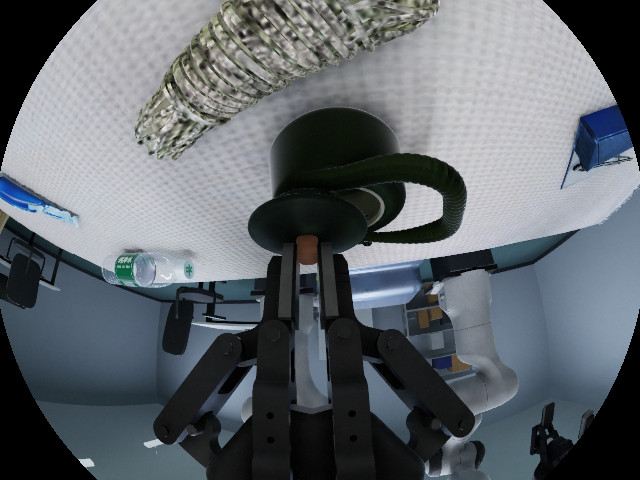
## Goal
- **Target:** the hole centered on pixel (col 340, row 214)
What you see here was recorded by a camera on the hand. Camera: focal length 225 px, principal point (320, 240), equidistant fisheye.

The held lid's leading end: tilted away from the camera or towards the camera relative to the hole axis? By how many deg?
1° away
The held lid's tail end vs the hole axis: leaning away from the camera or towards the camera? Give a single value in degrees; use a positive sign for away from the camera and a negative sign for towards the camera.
-1
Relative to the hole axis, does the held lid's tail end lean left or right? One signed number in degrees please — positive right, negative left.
0
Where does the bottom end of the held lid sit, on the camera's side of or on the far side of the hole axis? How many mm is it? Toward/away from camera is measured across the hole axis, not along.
20.0 mm to the camera's side
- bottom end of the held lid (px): (307, 213)
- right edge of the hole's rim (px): (381, 212)
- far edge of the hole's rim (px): (339, 233)
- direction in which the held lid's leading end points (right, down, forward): [-0.03, -0.89, 0.46]
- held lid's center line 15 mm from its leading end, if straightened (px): (307, 238)
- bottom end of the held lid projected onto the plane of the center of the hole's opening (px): (307, 196)
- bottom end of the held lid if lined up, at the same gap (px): (342, 229)
